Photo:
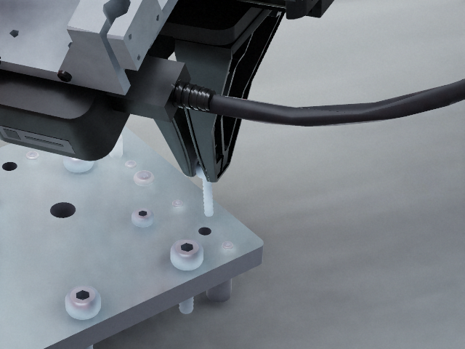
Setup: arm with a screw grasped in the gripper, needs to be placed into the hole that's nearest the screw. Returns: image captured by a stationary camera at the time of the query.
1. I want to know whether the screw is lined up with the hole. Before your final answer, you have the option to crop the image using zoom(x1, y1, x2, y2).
zoom(160, 170, 260, 270)
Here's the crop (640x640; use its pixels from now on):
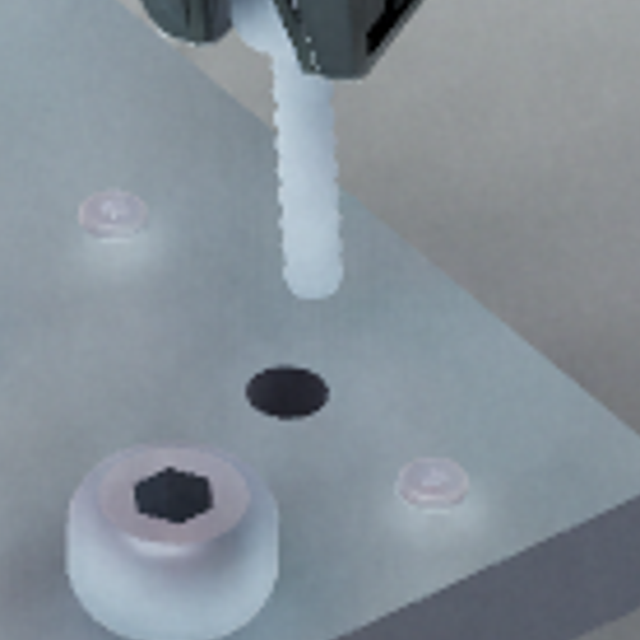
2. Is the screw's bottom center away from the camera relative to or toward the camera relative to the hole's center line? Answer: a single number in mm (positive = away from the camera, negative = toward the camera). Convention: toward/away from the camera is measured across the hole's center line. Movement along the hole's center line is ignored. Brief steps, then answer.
Bottom at [314, 283], hole at [287, 392]
Gap along the axis ≈ 2.4 mm
Pushed straight in, it lands at [313, 314]
Its miss has a component of 78.9 px away from the camera
Scale that way ≈ 10.48 px/mm
Offset = 78.9 / 10.48 = 7.5 mm
Final answer: +7.5
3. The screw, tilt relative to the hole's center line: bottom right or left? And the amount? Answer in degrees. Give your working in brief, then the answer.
Bottom at [314, 283]
10 mm back along its center line: [306, 149]
If it were straight, that would be at [317, 151]
The difference has a component of 10.9 px left
At about 16.7 px/mm, that's 10.9 / 16.7 = 0.7 mm
Its upper end leans asin(0.7 / 10) = 4° that way, so its bottom points right
Final answer: right, 4°
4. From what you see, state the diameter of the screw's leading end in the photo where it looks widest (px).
61 px
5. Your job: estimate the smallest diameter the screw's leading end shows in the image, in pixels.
36 px
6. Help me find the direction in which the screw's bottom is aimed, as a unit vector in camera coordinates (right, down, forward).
[0.03, 0.82, 0.57]
